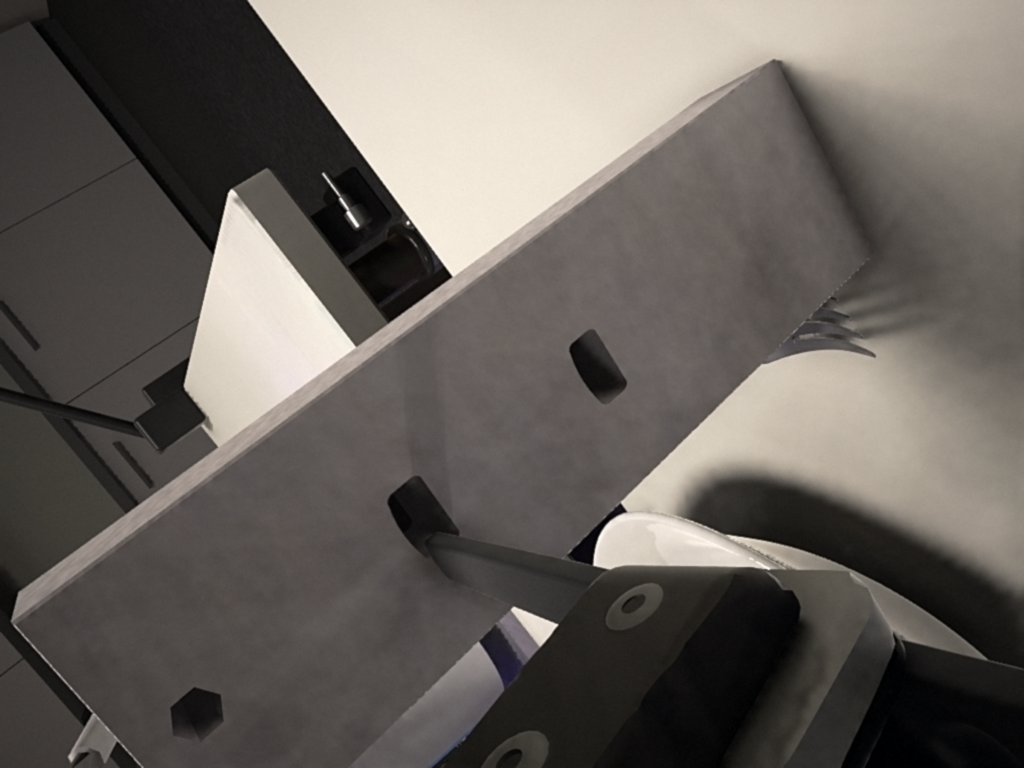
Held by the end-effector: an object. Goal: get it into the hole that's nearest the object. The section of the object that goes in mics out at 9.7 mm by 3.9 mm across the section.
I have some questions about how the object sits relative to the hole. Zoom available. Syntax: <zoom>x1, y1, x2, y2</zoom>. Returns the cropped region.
<zoom>330, 380, 630, 680</zoom>
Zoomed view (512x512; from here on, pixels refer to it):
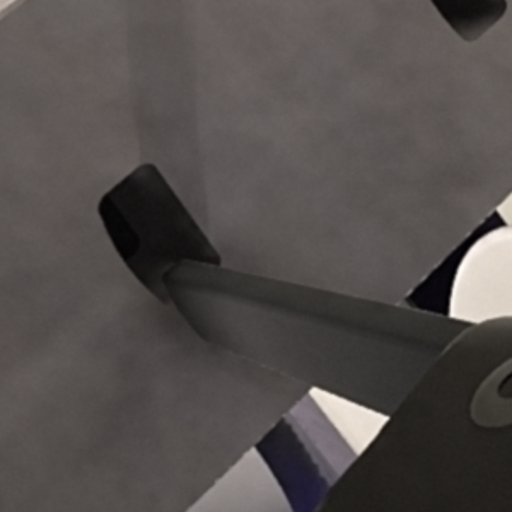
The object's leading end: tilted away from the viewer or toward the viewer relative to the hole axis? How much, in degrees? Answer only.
away, 1 deg
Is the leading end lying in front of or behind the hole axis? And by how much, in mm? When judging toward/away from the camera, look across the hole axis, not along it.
behind, 4.5 mm
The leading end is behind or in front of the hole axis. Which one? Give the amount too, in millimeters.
behind, 4.5 mm
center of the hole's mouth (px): (157, 238)
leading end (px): (188, 299)
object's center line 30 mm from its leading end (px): (325, 345)
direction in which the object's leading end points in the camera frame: [-0.45, 0.05, 0.89]
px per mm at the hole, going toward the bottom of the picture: 10.1
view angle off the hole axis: 23 deg
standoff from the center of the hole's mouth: 1.4 mm
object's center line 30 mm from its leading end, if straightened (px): (332, 344)
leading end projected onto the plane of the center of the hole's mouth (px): (183, 298)
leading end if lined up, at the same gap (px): (162, 239)
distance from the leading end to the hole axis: 6.7 mm
